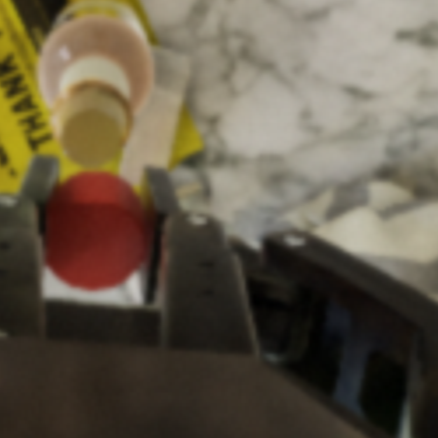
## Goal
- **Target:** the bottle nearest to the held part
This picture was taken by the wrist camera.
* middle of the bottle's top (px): (90, 139)
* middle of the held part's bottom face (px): (95, 212)
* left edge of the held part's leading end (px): (46, 211)
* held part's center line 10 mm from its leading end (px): (94, 236)
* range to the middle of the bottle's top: 20.0 cm
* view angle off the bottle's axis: 18°
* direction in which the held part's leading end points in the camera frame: [-0.03, -0.35, 0.93]
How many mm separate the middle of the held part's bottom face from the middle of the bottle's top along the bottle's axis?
Can't tell exactly at this size: probably 29 to 50 mm. A closer look would help.
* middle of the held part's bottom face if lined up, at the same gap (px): (88, 185)
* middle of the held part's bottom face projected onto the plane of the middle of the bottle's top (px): (96, 162)
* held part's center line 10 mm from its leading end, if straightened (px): (94, 231)
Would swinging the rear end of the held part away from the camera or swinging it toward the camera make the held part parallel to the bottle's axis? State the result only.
toward
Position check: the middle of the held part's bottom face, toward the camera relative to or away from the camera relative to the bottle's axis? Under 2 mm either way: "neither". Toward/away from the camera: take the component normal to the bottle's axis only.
away
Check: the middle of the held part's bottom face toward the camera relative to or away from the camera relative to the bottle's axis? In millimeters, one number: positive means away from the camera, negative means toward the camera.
7
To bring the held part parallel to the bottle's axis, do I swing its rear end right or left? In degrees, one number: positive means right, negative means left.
0
